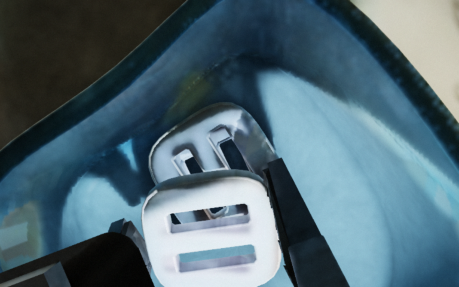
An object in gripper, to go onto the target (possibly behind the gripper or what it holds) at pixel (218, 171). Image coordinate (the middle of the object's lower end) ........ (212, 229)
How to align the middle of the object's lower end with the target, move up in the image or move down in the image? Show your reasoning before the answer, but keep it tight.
Leading end at (212, 229), target at (218, 171)
Gap along the axis ≈ 5.8 mm
Pushed straight on, it lands at (213, 224)
Its miss has a component of 52.6 px down in the image
Scale that way ≈ 3.08 px/mm
Offset = 52.6 / 3.08 = 17.1 mm
Answer: Up
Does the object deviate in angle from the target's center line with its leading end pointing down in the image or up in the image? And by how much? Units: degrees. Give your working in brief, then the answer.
Leading end at (212, 229)
10 mm back along its center line: (211, 246)
If it were straight, that would be at (211, 239)
The difference has a component of 7.6 px down in the image
At about 3.45 px/mm, that's 7.6 / 3.45 = 2.2 mm
Its rear end leans asin(2.2 / 10) = 13° that way, so its leading end points up in the image
Answer: 13 degrees up
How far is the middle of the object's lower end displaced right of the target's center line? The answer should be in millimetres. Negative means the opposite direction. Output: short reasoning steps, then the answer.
Leading end at (212, 229), target at (218, 171)
Gap along the axis ≈ 5.8 mm
Pushed straight on, it lands at (213, 224)
Its miss has a component of 4.6 px left
Scale that way ≈ 3.12 px/mm
Offset = 4.6 / 3.12 = 1.5 mm
Answer: -1.5
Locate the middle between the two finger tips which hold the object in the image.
(205, 213)
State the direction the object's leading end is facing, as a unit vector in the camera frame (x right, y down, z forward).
[0.01, -0.29, 0.96]
